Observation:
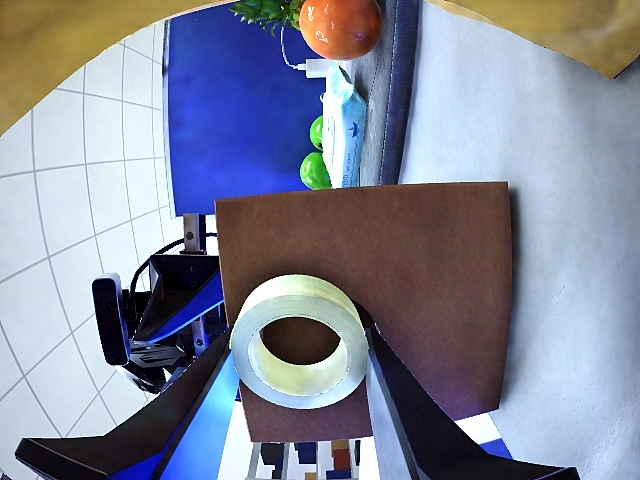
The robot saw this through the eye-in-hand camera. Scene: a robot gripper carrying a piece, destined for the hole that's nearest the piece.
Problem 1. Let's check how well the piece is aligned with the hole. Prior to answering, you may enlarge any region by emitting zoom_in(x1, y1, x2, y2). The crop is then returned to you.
zoom_in(180, 200, 450, 470)
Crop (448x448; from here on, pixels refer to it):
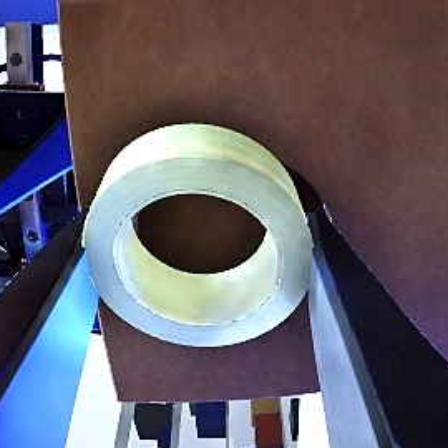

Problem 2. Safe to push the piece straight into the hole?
Not yet. Tilt the piece's back end 10° to the near side, pivoting on its leading end. Shift the piece 8.1 mm right and 9.1 mm to the far side. Then push it straight in.

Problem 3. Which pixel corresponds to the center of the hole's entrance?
(232, 250)

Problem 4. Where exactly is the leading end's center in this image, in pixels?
(199, 218)

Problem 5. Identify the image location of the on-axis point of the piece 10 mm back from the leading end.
(197, 242)

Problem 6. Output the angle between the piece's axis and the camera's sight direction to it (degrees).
30

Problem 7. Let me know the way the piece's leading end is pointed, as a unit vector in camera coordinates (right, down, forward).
[-0.02, -0.23, 0.97]

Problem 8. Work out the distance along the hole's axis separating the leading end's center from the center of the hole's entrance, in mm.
4.4

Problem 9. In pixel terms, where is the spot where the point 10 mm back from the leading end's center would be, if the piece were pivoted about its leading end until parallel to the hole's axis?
(196, 235)

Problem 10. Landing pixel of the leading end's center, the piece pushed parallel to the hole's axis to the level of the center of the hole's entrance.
(200, 212)
